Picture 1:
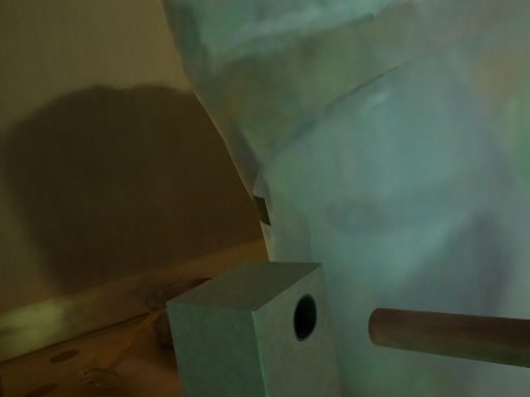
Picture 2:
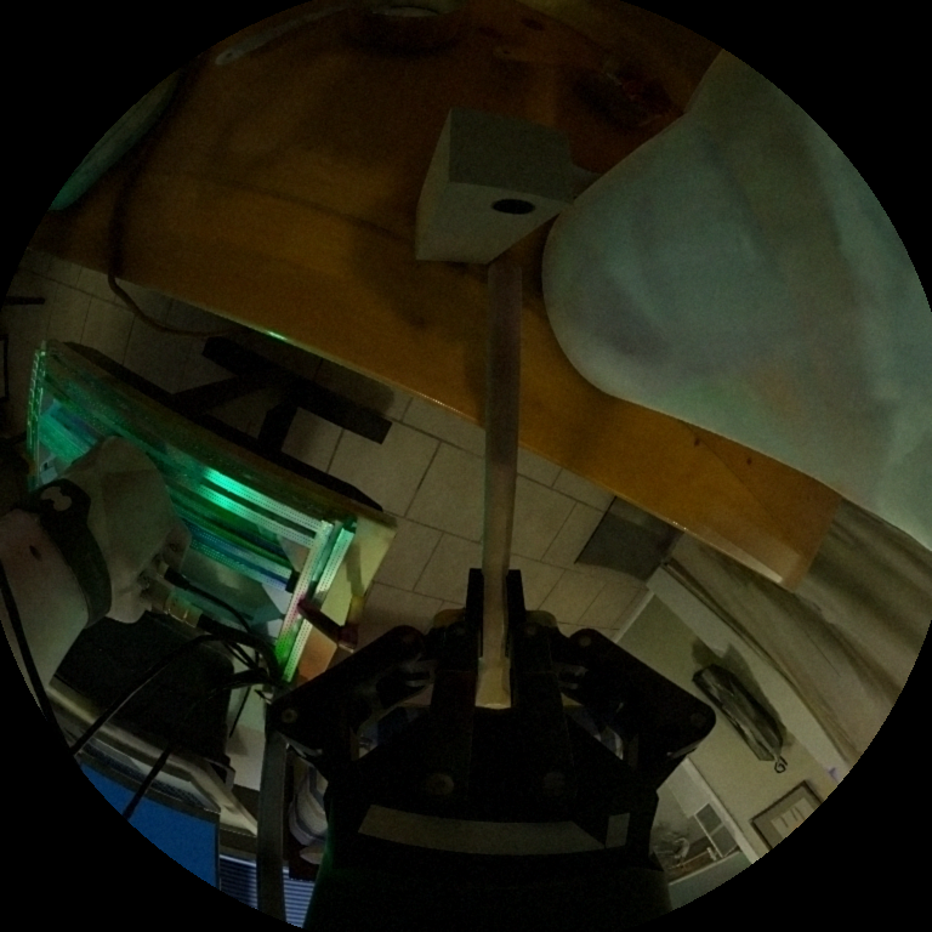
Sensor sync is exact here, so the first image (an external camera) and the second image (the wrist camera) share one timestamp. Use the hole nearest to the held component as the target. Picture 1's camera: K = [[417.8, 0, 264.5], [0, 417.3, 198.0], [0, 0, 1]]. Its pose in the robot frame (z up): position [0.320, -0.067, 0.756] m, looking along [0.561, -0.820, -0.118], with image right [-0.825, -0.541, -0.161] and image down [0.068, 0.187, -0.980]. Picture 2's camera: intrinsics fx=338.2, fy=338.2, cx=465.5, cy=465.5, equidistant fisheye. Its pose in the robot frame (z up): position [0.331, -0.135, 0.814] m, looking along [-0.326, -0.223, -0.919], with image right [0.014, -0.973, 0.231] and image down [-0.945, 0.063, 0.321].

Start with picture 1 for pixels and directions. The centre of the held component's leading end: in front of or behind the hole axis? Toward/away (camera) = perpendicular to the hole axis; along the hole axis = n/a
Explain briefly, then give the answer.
Picture 1: leading end at (371, 326), hole at (305, 318)
Picture 2: leading end at (505, 262), hole at (513, 207)
Let g be the gap along the axis, d the offset away from picture 1's camera, and s the offset downward in picture 1
s ≈ 0.5 mm
In picture 1 it looks 19.1 mm out along the axis: 0.88 g + 0.48 d = 19.1
In picture 2 it looks -2.9 mm across the axis (right is positive): 0.67 d - 0.74 s = -2.9
Solving: g = 23.8 mm, d = -3.8 mm
Final answer: in front
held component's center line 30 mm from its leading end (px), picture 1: (487, 337)
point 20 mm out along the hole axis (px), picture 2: (513, 254)
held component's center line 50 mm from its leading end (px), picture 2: (504, 399)
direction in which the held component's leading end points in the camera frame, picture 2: [0.00, -0.95, -0.32]
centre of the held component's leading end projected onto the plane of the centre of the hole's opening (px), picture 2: (505, 204)
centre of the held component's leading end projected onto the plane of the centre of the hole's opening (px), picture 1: (299, 319)
